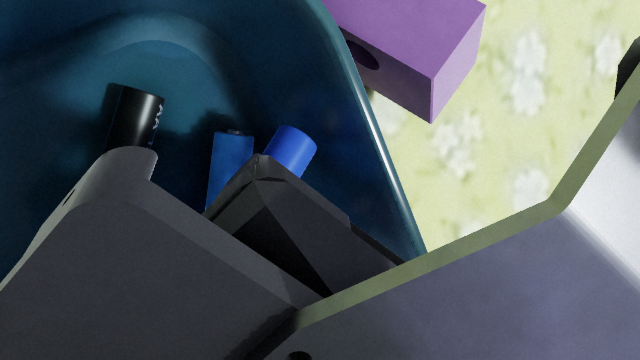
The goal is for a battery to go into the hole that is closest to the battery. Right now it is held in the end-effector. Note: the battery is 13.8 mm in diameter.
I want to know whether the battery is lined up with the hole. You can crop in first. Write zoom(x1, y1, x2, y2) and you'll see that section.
zoom(240, 0, 430, 190)
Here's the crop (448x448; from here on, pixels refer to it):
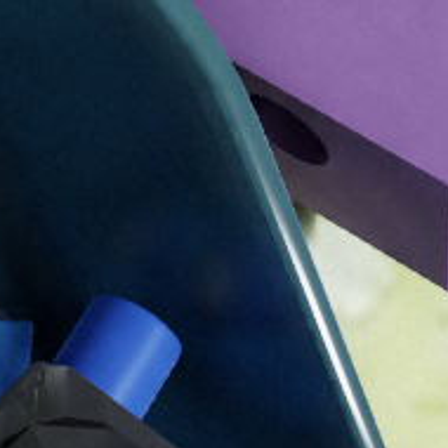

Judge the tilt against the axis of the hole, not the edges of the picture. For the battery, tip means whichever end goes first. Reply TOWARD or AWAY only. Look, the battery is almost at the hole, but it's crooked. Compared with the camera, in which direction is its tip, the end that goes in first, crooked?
AWAY

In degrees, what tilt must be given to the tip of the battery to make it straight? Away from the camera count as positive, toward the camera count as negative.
-11°

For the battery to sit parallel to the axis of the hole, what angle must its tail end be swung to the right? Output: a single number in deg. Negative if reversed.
-5

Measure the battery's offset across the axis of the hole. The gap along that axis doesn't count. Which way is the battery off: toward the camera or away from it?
Toward the camera, 2.1 mm.

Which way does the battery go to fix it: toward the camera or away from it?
Away from the camera, 2.1 mm.

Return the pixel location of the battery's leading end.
(143, 315)

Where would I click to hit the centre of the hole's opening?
(284, 130)

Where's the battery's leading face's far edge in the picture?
(134, 329)

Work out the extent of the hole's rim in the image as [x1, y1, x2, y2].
[240, 93, 328, 165]

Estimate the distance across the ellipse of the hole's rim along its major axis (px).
108

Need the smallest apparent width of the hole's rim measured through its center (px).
36

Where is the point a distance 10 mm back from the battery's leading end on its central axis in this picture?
(105, 376)

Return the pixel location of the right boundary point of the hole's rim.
(327, 163)

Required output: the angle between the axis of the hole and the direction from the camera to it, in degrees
71

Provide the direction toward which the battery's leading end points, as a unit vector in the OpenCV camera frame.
[0.48, -0.82, 0.30]

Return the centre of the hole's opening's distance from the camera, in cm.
19.0 cm

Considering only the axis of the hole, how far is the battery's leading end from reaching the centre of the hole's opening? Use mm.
33.0 mm

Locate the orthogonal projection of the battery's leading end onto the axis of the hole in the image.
(143, 319)

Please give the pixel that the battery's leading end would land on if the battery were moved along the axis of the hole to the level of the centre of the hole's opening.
(285, 125)
